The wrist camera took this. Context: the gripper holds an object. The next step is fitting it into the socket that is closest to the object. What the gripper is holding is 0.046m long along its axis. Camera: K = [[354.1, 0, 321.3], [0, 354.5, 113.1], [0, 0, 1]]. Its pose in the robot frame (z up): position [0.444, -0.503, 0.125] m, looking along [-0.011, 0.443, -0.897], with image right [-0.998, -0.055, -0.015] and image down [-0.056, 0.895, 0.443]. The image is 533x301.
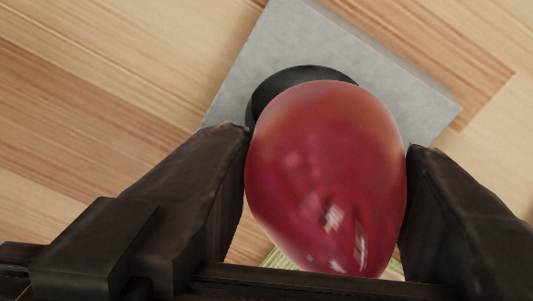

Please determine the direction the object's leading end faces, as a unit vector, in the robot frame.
[-0.01, -0.01, -1.00]

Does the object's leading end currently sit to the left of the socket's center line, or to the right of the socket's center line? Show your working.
Leading end at (325,145), socket at (309,125)
Gap along the axis ≈ 16.8 mm
Pushed straight in, it lands at (326,119)
Its miss has a component of 16.7 px right
Scale that way ≈ 2.97 px/mm
Offset = 16.7 / 2.97 = 5.6 mm
Answer: Right

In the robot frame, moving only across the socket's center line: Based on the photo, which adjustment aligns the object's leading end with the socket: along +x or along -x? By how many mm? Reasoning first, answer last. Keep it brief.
Move right ≈ -5.6 mm, along [-1.00, 0.00, 0.00]
Move to the far side ≈ 2.6 mm, along [0.00, 1.00, 0.00]
x: -5.6 × -1.0 + 2.6 × 0.0 = 5.6 mm
Answer: +x, 5.6 mm

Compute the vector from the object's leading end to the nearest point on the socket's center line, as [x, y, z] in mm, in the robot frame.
[5.6, 2.6, 0.0]

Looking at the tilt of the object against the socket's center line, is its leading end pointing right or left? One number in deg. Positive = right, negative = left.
1

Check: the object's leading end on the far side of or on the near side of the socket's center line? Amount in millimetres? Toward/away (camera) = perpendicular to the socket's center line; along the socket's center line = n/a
Near side, 2.6 mm

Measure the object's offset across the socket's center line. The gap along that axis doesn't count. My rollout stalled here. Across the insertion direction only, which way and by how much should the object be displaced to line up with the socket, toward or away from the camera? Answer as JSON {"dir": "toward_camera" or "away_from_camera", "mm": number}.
{"dir": "away_from_camera", "mm": 2.6}

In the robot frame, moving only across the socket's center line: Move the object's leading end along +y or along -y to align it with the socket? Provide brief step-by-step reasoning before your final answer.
Move right ≈ -5.6 mm, along [-1.00, 0.00, 0.00]
Move to the far side ≈ 2.6 mm, along [0.00, 1.00, 0.00]
y: -5.6 × 0.0 + 2.6 × 1.0 = 2.6 mm
Answer: +y
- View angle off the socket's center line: 28°
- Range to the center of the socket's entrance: 12.0 cm
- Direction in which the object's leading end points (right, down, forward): [0.02, -0.45, 0.89]
